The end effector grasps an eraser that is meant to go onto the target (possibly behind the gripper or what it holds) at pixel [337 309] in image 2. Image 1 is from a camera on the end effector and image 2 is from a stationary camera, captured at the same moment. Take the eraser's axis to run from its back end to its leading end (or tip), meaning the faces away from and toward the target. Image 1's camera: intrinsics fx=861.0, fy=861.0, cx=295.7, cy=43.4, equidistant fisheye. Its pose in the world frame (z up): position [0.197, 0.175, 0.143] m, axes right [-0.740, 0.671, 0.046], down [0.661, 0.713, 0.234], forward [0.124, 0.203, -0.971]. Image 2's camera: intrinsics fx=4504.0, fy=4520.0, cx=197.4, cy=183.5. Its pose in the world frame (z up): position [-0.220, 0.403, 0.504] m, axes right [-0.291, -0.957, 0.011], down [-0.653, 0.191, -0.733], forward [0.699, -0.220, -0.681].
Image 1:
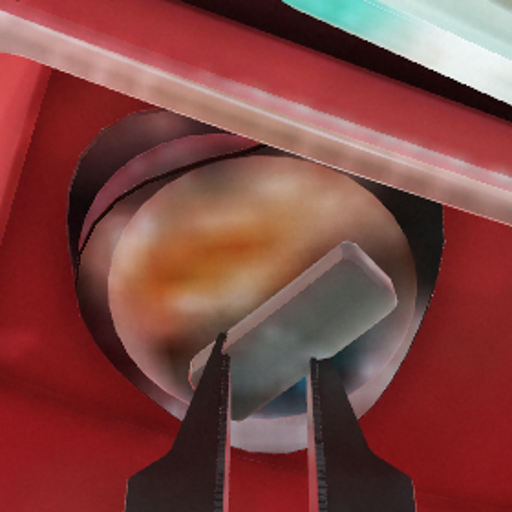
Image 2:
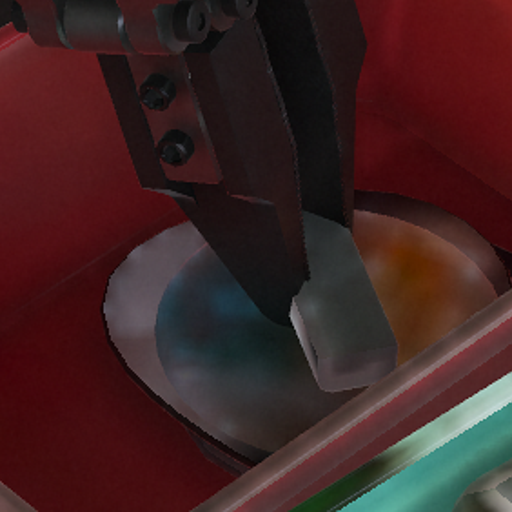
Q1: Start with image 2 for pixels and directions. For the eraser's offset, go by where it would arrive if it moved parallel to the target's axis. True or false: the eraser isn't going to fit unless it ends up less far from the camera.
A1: False
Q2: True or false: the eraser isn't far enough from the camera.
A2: True
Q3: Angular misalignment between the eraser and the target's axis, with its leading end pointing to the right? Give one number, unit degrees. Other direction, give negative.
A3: -1
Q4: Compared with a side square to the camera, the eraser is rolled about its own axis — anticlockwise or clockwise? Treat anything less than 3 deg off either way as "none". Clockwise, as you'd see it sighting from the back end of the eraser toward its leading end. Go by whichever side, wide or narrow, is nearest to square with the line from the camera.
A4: Anticlockwise
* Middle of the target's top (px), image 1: (253, 308)
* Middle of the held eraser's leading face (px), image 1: (289, 320)
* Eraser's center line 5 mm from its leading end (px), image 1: (290, 336)
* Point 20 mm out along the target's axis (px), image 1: (254, 374)
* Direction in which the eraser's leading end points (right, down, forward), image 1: [-0.05, -0.22, 0.98]
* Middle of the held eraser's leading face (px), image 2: (325, 311)
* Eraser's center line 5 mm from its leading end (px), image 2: (327, 288)
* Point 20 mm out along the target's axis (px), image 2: (341, 215)
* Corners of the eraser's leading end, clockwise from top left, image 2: (255, 239), (329, 225), (398, 385), (321, 400)
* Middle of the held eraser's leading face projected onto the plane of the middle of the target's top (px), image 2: (324, 334)
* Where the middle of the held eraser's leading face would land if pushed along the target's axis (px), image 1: (288, 305)
